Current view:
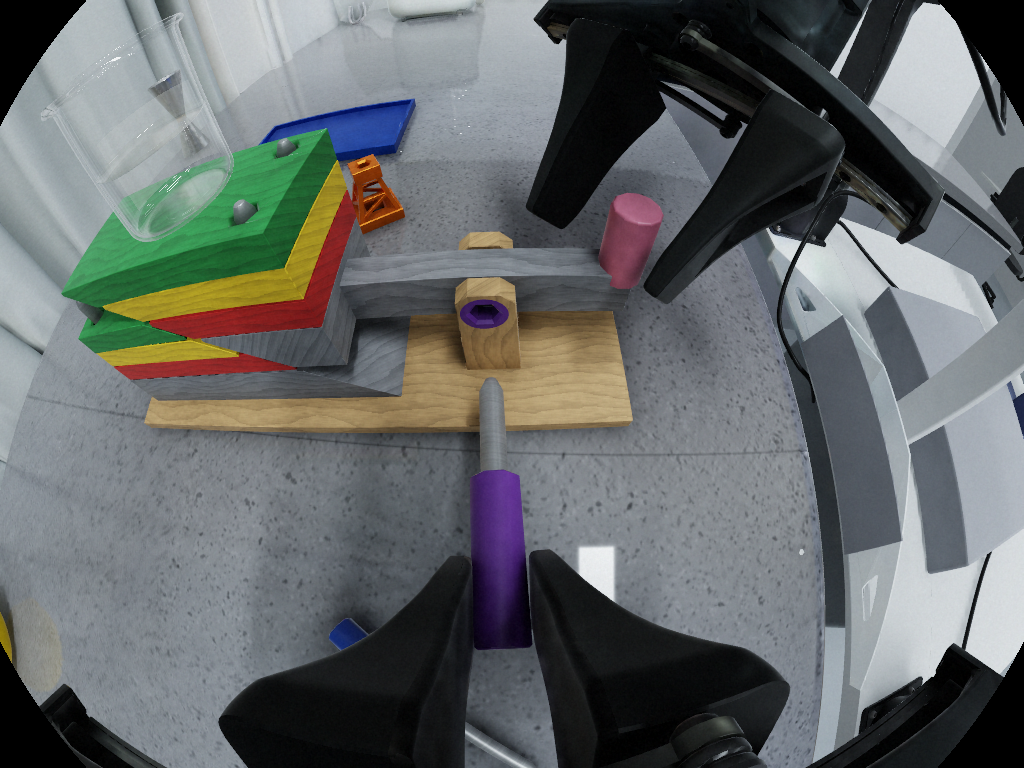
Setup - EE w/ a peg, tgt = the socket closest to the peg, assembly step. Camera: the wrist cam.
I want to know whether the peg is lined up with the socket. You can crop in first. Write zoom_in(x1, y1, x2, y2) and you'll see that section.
zoom_in(380, 260, 590, 470)
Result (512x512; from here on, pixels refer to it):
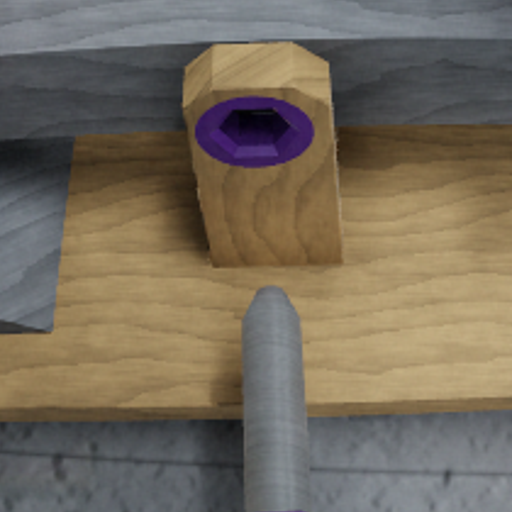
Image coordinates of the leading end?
[270, 293]
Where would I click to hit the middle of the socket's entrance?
[254, 132]
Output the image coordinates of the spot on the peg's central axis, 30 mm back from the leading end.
[277, 488]
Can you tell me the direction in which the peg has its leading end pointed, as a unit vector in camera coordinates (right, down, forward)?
[-0.06, -0.79, 0.61]
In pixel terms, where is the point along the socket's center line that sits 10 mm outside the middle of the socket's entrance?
[254, 190]
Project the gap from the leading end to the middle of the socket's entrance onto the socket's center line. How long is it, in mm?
22 mm
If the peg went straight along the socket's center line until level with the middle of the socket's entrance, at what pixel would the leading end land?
[269, 164]
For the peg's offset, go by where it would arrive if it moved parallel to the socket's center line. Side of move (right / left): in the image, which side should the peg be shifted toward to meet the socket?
Left
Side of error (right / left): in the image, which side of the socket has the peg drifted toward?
Right
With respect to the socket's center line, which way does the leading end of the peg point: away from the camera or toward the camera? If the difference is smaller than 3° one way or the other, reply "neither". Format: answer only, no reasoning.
away
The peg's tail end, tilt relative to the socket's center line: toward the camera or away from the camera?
toward
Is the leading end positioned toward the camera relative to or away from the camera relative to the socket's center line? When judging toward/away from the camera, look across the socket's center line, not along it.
away
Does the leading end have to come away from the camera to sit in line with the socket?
no
